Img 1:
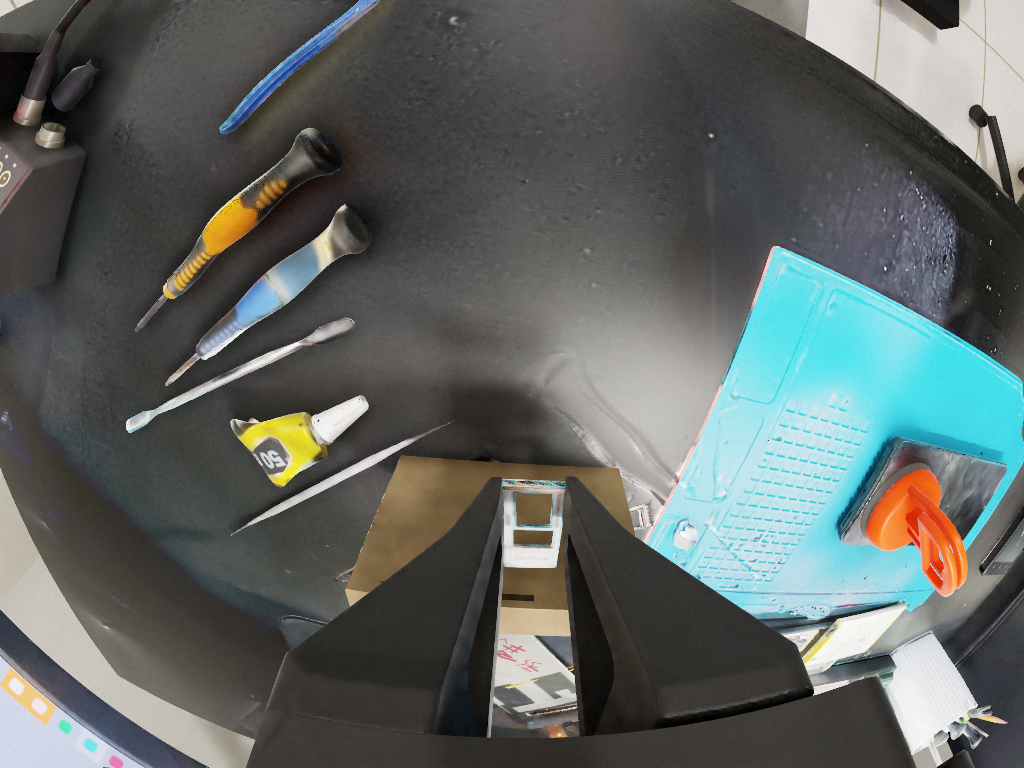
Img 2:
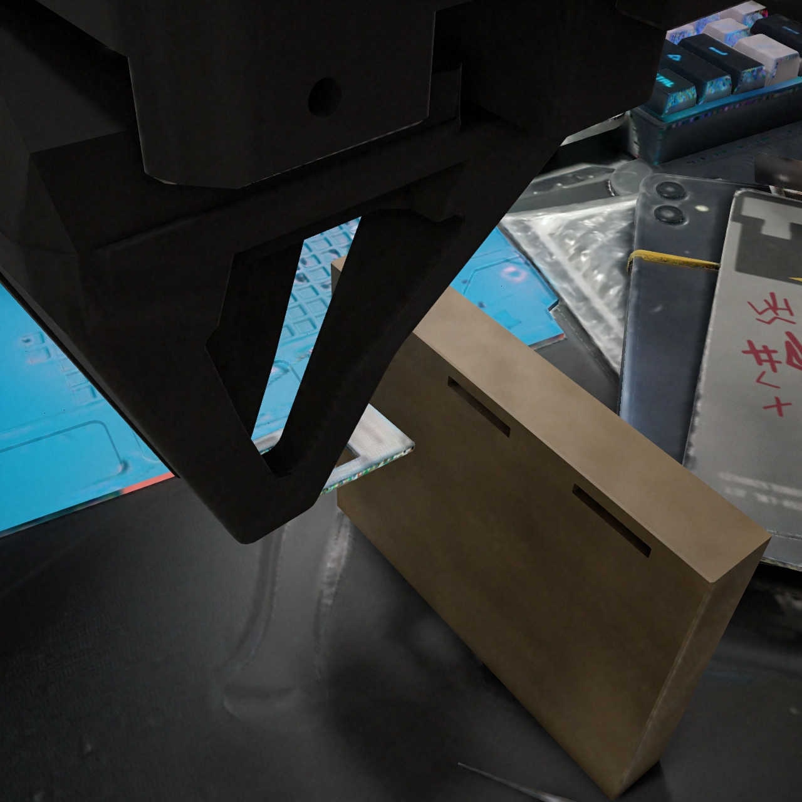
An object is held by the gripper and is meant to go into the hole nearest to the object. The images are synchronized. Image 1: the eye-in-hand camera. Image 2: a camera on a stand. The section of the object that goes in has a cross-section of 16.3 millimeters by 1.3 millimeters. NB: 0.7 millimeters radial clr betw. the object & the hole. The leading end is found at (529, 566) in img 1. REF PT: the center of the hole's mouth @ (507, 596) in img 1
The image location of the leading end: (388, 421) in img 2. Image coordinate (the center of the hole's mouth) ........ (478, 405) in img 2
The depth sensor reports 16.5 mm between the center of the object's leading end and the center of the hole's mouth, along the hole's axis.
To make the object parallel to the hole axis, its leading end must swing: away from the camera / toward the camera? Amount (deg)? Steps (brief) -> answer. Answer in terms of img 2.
Leading end at (388, 421)
10 mm back along its center line: (345, 439)
If it were straight, that would be at (344, 445)
The difference has a component of 3.0 px toward the camera
At about 2.19 px/mm, that's 3.0 / 2.19 = 1.4 mm
Its tail end leans asin(1.4 / 10) = 8° that way, so its leading end points away from the camera
Answer: Toward, 8 deg

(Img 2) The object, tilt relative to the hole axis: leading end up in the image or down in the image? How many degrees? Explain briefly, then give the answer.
Leading end at (388, 421)
10 mm back along its center line: (345, 439)
If it were straight, that would be at (344, 445)
The difference has a component of 4.6 px up in the image
At about 5.59 px/mm, that's 4.6 / 5.59 = 0.8 mm
Its tail end leans asin(0.8 / 10) = 5° that way, so its leading end points down in the image
Answer: Down, 5 deg

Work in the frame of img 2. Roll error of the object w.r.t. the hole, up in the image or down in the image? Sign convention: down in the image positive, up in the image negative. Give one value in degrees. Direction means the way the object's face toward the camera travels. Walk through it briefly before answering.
Across its leading end, its midline runs from (362, 398) to (416, 446)
Matched to the hole, that would run from (362, 397) to (416, 447)
So it's rolled about 1° up in the image
Answer: -1

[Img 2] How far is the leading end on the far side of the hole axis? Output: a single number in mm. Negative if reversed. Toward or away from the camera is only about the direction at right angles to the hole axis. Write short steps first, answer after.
Img 2: leading end at (388, 421), hole at (478, 405)
Img 1: leading end at (529, 566), hole at (507, 596)
Let g be the gap along the axis, d the offset away from img 2's camera, and s the offset downward in img 2
s ≈ -5.5 mm
In img 2 it looks 15.7 mm out along the axis: 0.86 g + 0.52 d + 0.01 s = 15.7
In img 1 it looks 6.2 mm across the axis (right is positive): 0.59 d - 0.81 s = 6.2
Solving: g = 16.5 mm, d = 3.0 mm
Answer: 3.0

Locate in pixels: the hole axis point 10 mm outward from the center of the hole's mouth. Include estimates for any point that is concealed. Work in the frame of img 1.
(508, 577)

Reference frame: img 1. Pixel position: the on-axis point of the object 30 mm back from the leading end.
(535, 502)

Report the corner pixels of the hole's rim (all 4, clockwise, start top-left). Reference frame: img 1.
(480, 591), (534, 595), (534, 601), (479, 598)

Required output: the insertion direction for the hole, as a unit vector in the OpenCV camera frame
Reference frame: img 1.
[-0.04, 0.90, 0.43]

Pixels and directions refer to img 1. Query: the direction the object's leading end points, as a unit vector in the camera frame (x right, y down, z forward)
[-0.02, 0.82, 0.57]

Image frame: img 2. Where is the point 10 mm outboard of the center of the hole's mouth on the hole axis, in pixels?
(437, 428)

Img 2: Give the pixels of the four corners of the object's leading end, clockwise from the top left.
(363, 395), (416, 444), (415, 449), (362, 400)

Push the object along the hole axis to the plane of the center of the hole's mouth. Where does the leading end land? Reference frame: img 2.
(456, 384)

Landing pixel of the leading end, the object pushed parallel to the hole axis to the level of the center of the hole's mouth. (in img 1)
(526, 599)
